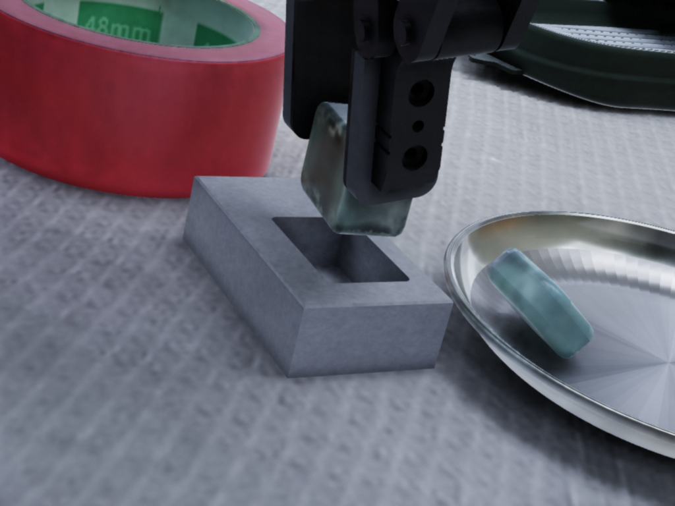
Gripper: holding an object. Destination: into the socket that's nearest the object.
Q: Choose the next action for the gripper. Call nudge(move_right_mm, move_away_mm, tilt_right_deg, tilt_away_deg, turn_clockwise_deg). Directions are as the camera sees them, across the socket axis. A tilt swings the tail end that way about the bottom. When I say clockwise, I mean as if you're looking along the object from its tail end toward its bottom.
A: nudge(-0.1, 0.4, 0, 0, -7)

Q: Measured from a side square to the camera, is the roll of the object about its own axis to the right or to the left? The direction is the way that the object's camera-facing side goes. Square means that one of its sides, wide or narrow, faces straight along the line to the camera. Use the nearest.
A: Right

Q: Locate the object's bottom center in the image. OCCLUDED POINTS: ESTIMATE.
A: [348, 213]

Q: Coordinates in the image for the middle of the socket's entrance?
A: [339, 248]

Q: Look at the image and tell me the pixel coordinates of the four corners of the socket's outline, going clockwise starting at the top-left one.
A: [269, 216], [348, 217], [412, 281], [328, 283]

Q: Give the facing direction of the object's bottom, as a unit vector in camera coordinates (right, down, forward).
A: [-0.22, 0.88, 0.42]

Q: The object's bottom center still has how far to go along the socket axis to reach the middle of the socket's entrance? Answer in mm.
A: 10 mm

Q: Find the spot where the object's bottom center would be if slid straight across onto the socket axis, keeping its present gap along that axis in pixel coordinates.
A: [347, 212]

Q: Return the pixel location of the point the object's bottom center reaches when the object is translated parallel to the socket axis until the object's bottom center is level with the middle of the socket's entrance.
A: [339, 248]
